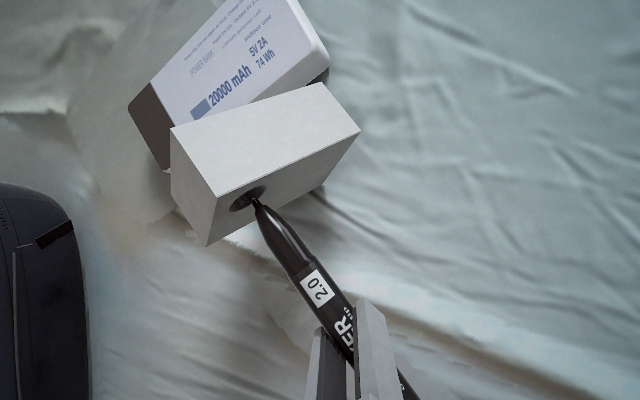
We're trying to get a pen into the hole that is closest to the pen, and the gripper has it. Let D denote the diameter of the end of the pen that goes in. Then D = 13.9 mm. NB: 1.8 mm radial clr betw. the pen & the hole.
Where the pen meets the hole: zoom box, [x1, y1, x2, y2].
[190, 150, 340, 300]
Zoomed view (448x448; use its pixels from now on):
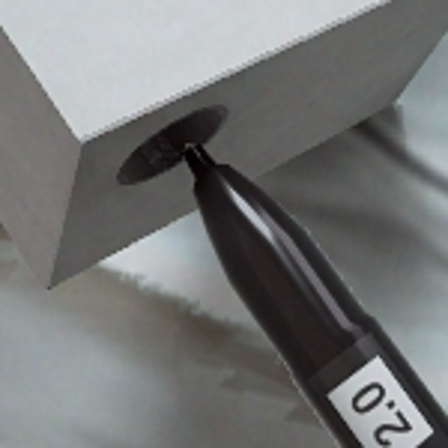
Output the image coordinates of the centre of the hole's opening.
[173, 146]
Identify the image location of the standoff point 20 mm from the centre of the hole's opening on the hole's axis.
[248, 252]
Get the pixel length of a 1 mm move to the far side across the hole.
2.0
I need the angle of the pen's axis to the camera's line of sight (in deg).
73
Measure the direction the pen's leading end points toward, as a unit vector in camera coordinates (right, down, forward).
[-0.60, -0.78, 0.18]
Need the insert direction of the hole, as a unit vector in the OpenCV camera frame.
[-0.59, -0.79, 0.18]
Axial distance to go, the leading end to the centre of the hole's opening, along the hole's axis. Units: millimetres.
0.7 mm
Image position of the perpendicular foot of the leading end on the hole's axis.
[176, 149]
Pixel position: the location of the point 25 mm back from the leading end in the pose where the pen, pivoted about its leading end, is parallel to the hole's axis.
[279, 276]
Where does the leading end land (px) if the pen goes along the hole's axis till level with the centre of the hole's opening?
[183, 139]
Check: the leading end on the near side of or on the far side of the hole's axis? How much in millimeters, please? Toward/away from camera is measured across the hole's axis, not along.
0.2 mm to the near side
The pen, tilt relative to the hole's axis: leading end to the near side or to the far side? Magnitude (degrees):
0 degrees
